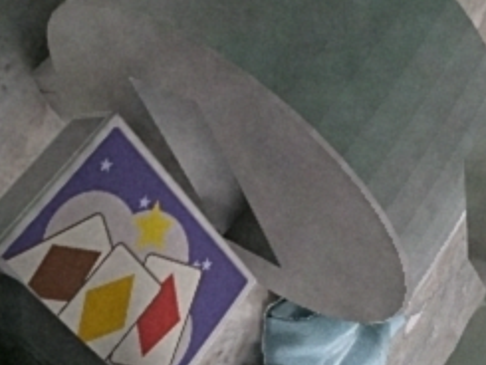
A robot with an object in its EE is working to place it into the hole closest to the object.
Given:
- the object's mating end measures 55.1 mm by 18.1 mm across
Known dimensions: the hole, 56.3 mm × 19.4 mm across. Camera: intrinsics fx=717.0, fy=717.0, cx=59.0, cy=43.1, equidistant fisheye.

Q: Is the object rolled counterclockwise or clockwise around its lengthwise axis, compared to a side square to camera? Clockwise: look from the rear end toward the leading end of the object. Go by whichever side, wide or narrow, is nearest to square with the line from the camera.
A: clockwise
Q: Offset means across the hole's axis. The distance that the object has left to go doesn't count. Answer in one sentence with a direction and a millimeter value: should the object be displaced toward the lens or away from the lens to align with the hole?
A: It should be displaced 14.1 mm toward the lens.
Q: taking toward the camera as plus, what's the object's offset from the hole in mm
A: -14.1 mm
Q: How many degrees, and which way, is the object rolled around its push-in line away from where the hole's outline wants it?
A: 19° counterclockwise.
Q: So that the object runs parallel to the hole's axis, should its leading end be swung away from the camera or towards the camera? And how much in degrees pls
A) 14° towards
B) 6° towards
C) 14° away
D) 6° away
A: B
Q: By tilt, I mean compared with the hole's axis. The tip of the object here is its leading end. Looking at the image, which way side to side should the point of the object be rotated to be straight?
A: Right
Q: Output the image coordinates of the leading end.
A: (170, 198)
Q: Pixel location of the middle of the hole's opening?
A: (212, 180)
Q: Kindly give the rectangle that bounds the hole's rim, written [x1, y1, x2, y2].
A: [127, 75, 282, 269]
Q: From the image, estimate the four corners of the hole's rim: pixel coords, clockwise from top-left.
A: (127, 75), (196, 101), (282, 269), (222, 237)
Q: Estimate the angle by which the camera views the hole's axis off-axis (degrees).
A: 72
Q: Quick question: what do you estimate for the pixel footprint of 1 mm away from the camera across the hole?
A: 1.5
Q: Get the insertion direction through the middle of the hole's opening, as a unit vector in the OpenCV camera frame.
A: [0.69, -0.66, 0.31]
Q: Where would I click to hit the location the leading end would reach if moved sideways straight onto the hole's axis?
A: (197, 197)
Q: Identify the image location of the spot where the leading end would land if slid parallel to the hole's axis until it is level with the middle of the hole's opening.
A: (184, 182)
